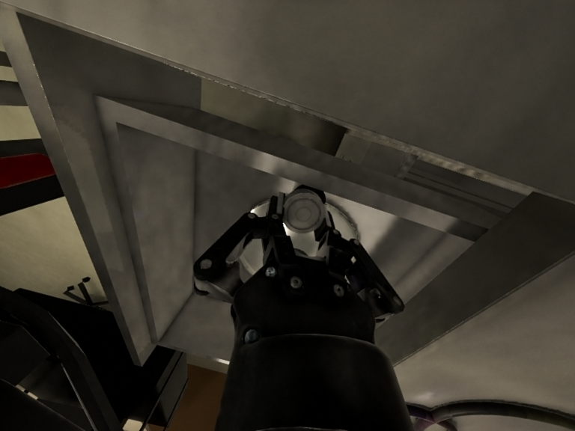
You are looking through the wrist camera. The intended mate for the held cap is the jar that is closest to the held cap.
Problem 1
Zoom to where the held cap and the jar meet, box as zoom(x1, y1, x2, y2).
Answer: zoom(250, 140, 350, 240)
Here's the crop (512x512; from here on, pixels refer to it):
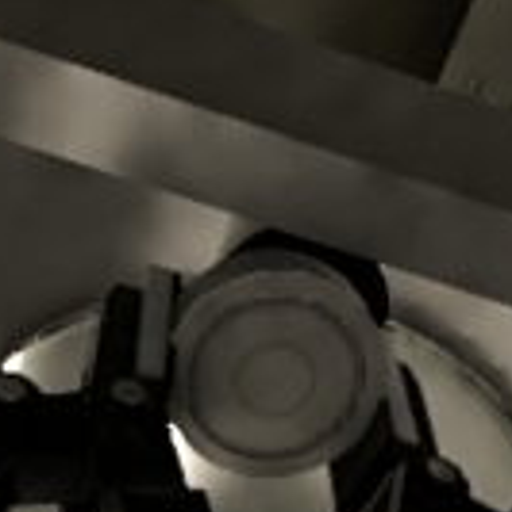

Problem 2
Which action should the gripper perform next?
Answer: Tilt the held cap's back end 10° left and 4° to the far side, pivoting on its leading end. Shift the held cap 0.6 cm right and 0.5 cm to the far side. Then guide it straight on.

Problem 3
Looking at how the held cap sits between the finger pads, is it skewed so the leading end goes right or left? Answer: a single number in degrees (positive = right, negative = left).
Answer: 1
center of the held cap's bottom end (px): (265, 352)
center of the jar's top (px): (298, 308)
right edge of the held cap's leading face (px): (371, 350)
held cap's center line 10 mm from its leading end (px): (272, 374)
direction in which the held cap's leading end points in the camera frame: [-0.06, -0.43, 0.90]
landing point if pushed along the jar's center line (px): (270, 287)
